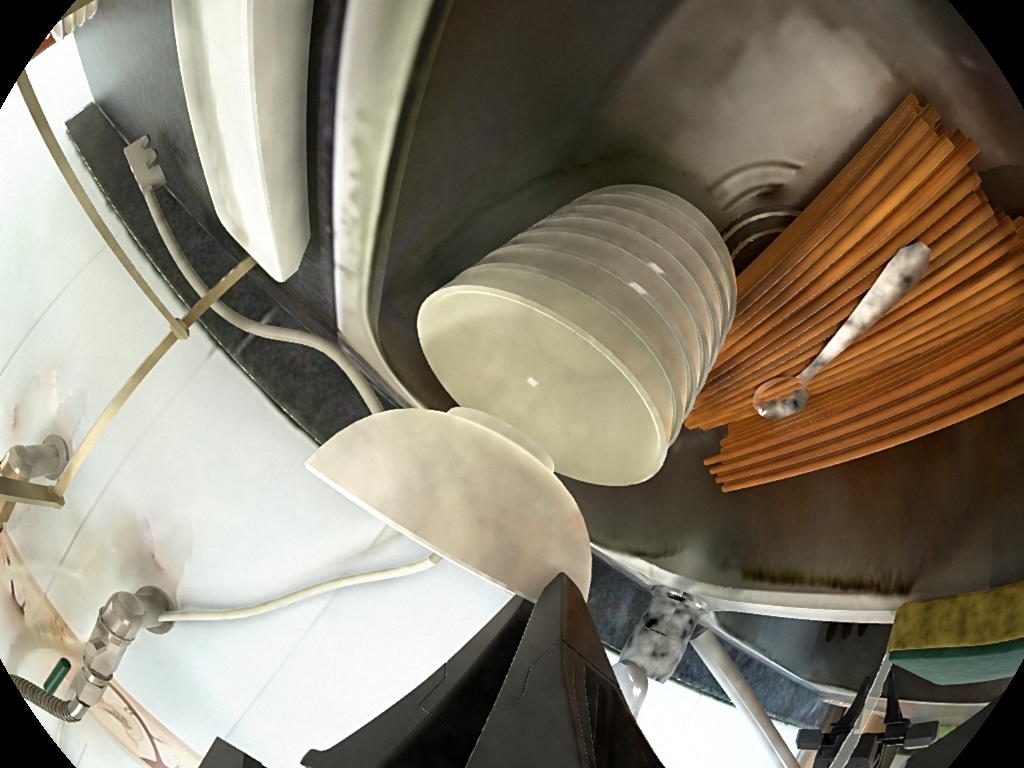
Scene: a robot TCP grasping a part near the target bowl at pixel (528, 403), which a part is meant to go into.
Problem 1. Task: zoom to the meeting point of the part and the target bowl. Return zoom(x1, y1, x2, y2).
zoom(280, 150, 770, 640)
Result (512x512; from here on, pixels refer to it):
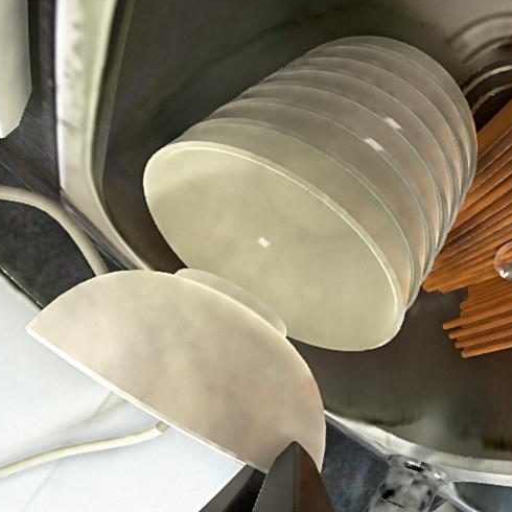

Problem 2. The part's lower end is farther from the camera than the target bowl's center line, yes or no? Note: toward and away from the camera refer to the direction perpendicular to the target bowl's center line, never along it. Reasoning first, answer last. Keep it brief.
Leading end at (229, 306), target bowl at (260, 264)
Gap along the axis ≈ 17.8 mm
Pushed straight in, it lands at (253, 272)
Its miss has a component of 10.3 px farther from the camera
Scale that way ≈ 1.06 px/mm
Offset = 10.3 / 1.06 = 9.7 mm
Answer: Yes

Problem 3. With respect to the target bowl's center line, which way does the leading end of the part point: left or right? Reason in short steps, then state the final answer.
Leading end at (229, 306)
50 mm back along its center line: (164, 419)
If it were straight, that would be at (153, 412)
The difference has a component of 13.0 px right
At about 2.78 px/mm, that's 13.0 / 2.78 = 4.7 mm
Its rear end leans asin(4.7 / 50) = 5° that way, so its leading end points left
Answer: Left
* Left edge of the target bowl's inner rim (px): (147, 185)
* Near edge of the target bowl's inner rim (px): (310, 192)
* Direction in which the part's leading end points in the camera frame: [0.46, -0.77, 0.45]
